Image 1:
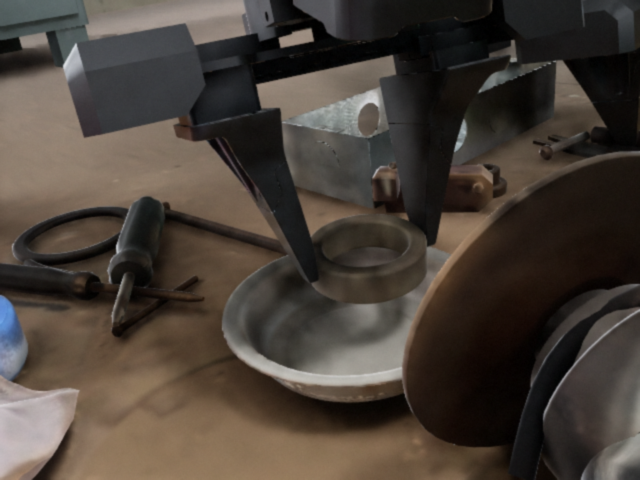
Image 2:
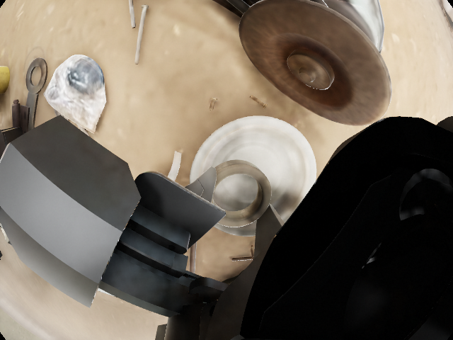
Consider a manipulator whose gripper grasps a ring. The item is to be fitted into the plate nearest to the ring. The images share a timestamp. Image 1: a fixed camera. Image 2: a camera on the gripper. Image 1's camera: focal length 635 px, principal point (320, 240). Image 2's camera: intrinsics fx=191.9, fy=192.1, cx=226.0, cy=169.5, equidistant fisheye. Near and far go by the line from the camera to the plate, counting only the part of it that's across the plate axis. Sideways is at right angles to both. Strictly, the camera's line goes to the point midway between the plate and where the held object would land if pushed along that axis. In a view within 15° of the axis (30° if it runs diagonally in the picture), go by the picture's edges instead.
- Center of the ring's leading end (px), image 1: (367, 270)
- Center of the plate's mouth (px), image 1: (353, 298)
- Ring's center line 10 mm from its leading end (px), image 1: (365, 249)
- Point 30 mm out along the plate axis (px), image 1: (346, 229)
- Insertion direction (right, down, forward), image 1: [0.11, 0.89, 0.44]
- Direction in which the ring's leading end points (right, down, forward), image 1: [0.11, 0.86, 0.50]
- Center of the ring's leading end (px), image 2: (235, 190)
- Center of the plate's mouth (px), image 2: (257, 184)
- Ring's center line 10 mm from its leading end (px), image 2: (237, 196)
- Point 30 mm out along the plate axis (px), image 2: (267, 204)
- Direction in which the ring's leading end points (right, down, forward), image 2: [-0.14, -0.31, 0.94]
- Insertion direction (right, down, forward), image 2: [-0.08, -0.35, 0.93]
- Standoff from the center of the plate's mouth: 2.6 mm
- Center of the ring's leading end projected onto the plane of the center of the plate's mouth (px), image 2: (234, 189)
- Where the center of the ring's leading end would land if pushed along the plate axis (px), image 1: (368, 275)
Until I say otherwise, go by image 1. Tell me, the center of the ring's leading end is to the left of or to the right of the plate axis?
Right
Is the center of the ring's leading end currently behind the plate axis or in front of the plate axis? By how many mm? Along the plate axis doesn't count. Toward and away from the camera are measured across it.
Behind, 16.9 mm
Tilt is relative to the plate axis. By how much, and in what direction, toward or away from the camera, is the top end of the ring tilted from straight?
4° toward the camera
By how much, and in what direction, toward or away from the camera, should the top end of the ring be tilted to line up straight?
4° away from the camera
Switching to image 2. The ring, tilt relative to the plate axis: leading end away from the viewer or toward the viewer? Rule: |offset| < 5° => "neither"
neither
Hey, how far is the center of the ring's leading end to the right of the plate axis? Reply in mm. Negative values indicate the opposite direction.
-17.8
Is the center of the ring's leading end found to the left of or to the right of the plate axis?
Left
